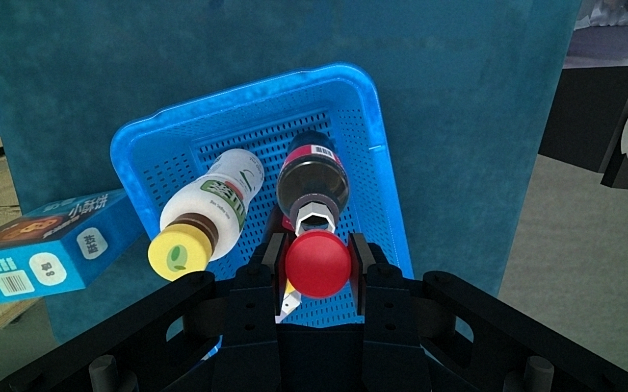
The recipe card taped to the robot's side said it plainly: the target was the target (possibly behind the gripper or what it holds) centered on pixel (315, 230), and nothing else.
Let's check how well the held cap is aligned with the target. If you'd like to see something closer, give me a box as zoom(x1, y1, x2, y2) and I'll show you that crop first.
zoom(250, 180, 380, 310)
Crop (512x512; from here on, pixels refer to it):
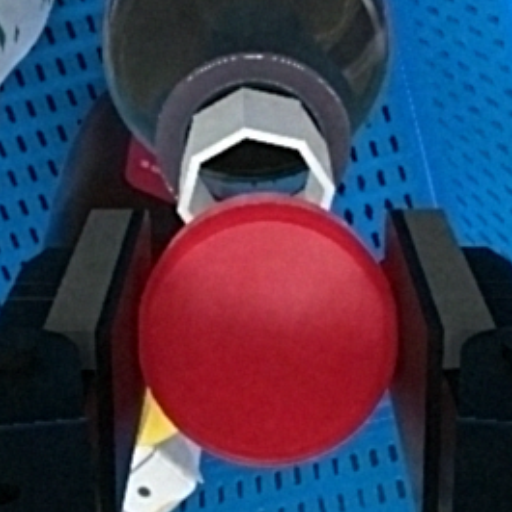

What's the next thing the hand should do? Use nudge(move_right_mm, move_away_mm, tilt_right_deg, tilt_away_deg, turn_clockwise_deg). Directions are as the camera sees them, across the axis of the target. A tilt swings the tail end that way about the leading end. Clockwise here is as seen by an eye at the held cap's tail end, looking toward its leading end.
nudge(-0.5, 2.7, 0, 22, 0)
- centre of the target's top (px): (256, 200)
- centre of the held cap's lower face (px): (266, 309)
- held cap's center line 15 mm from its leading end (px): (267, 328)
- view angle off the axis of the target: 26°
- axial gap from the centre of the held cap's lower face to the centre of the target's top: 38.0 mm
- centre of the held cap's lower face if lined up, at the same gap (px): (263, 327)
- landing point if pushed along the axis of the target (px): (258, 184)
